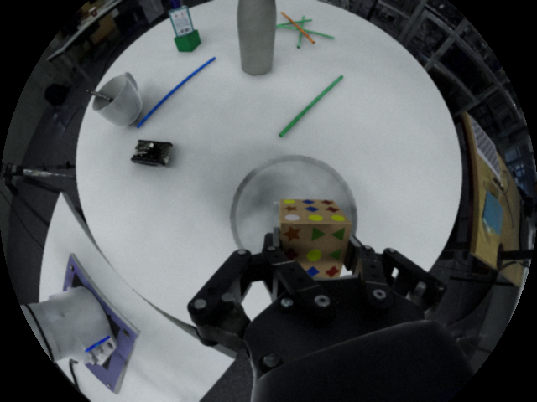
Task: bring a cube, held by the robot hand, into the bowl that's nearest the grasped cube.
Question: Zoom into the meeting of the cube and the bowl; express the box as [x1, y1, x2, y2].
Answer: [170, 110, 420, 360]
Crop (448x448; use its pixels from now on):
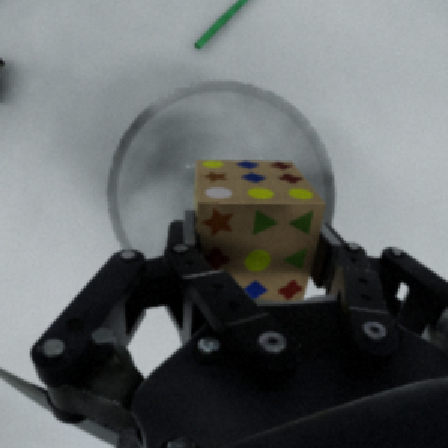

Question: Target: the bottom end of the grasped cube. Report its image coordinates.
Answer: [240, 203]

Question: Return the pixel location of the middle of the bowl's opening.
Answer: [228, 192]

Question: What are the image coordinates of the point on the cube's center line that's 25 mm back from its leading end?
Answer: [247, 225]

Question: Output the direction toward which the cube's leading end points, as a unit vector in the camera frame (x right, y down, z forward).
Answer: [0.04, -0.32, 0.95]

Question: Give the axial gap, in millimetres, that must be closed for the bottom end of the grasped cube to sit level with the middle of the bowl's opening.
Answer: Hard to tell from nearly end-on: probably 14 to 36 mm. A look from the side would settle it.

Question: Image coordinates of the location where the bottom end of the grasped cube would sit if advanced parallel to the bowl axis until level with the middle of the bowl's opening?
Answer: [233, 205]

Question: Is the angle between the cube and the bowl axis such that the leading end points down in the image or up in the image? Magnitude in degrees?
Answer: up, 29.1°

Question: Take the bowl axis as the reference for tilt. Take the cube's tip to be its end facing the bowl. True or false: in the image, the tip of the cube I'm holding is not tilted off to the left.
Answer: True

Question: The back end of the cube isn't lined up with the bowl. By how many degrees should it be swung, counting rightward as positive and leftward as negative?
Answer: +4.1°

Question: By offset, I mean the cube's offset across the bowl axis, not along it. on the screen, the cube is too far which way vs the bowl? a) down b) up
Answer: a
